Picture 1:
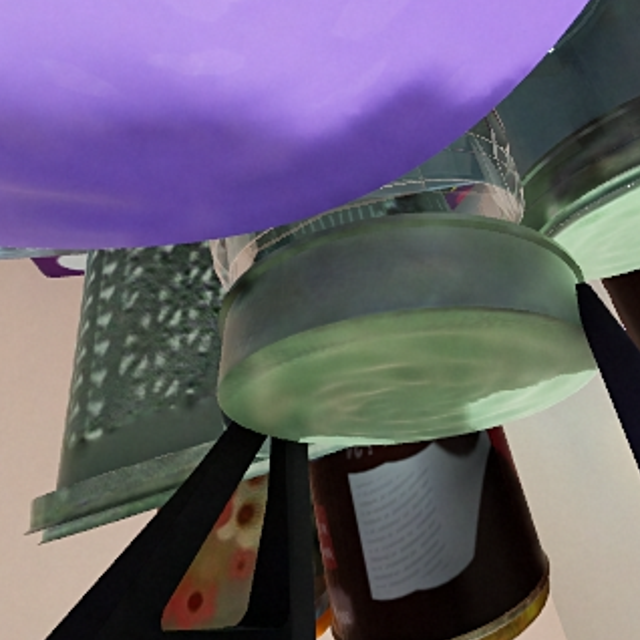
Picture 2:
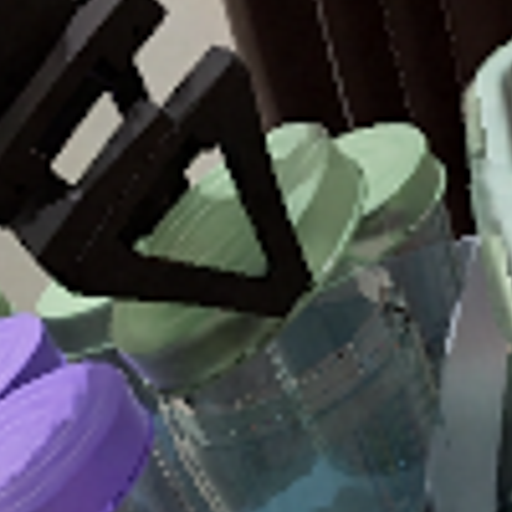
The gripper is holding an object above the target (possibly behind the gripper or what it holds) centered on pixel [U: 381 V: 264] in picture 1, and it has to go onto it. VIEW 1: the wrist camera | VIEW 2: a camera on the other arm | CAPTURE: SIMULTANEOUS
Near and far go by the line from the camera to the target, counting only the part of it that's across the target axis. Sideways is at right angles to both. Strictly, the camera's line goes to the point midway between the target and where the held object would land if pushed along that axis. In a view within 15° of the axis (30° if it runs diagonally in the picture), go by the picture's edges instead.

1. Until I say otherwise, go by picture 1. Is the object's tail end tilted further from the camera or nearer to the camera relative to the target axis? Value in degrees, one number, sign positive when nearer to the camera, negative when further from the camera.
18
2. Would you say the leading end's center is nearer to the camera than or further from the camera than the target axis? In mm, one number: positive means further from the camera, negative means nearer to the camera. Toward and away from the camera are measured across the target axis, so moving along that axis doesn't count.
-0.5
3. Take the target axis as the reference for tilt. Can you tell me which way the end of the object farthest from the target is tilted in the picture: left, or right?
Left
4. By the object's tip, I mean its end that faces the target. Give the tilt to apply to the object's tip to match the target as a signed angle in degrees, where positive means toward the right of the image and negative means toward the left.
-8°
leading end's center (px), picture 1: (405, 333)
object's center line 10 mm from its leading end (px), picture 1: (409, 367)
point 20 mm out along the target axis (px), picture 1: (398, 328)
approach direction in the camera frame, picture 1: [-0.26, -0.91, 0.31]
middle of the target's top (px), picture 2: (271, 328)
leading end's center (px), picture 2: (247, 269)
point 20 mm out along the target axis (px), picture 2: (250, 276)
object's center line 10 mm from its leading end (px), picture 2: (229, 249)
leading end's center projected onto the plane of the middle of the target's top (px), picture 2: (270, 326)
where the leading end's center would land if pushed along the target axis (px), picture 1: (386, 262)
